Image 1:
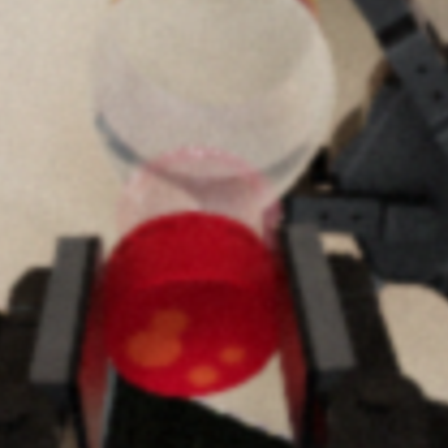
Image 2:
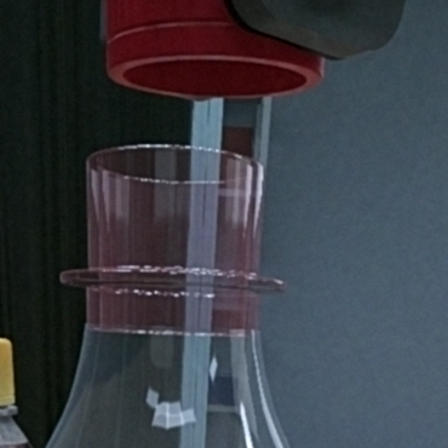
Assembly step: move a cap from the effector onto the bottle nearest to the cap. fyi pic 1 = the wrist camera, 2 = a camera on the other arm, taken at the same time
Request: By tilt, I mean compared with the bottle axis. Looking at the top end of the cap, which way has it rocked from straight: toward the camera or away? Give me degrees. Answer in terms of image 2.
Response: Toward the camera, 6°
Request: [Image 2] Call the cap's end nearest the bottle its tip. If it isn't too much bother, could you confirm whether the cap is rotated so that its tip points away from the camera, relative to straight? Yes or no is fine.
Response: Yes
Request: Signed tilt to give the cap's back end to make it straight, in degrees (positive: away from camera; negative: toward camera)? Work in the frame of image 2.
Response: +6°
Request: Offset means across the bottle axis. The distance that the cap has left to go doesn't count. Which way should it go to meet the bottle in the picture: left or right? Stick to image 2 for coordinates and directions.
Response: Left
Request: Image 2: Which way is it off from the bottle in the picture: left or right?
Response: Right
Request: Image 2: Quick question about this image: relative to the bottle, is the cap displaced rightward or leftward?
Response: It's displaced rightward.
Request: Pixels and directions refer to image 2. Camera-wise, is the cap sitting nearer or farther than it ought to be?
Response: farther
